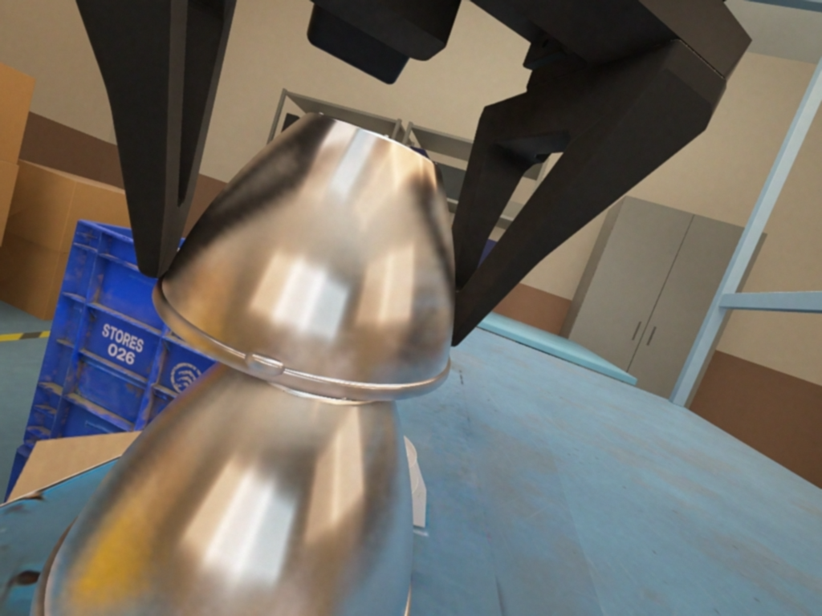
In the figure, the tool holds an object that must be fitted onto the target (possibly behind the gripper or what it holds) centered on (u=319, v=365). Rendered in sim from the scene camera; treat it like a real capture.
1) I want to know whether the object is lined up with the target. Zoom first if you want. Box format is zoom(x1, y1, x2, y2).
zoom(80, 70, 490, 480)
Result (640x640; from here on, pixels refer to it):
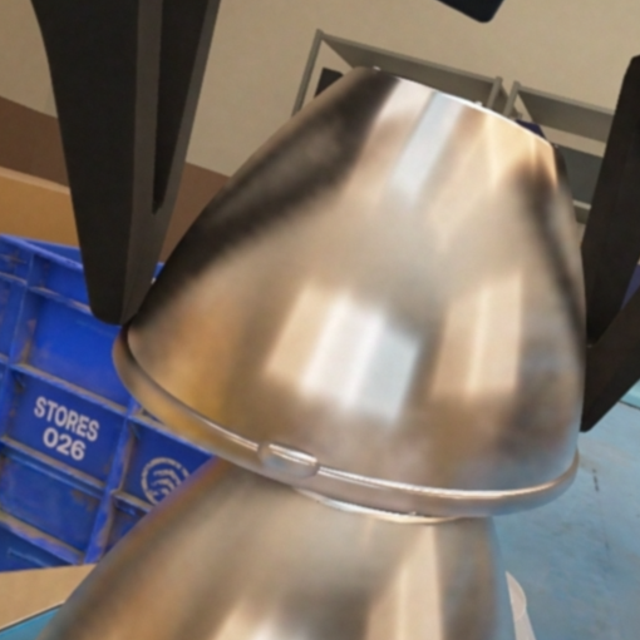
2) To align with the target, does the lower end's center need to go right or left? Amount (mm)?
right, 3.2 mm
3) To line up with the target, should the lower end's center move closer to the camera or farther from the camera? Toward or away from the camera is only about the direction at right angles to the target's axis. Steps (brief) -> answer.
Lower end at (372, 391), target at (373, 461)
Gap along the axis ≈ 4.6 mm
Pushed straight on, it lands at (364, 418)
Its miss has a component of 38.6 px farther from the camera
Scale that way ≈ 1.94 px/mm
Offset = 38.6 / 1.94 = 19.9 mm
Final answer: closer
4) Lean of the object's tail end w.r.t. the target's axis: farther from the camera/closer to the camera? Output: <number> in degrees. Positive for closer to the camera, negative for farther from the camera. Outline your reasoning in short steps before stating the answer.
Lower end at (372, 391)
30 mm back along its center line: (430, 214)
If it were straight, that would be at (430, 215)
The difference has a component of 2.4 px closer to the camera
At about 0.62 px/mm, that's 2.4 / 0.62 = 3.9 mm
Its tail end leans asin(3.9 / 30) = 7° that way, so its lower end points farther from the camera
Final answer: 7
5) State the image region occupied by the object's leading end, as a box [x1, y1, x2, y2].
[111, 310, 575, 518]
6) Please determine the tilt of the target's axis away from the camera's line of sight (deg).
71°
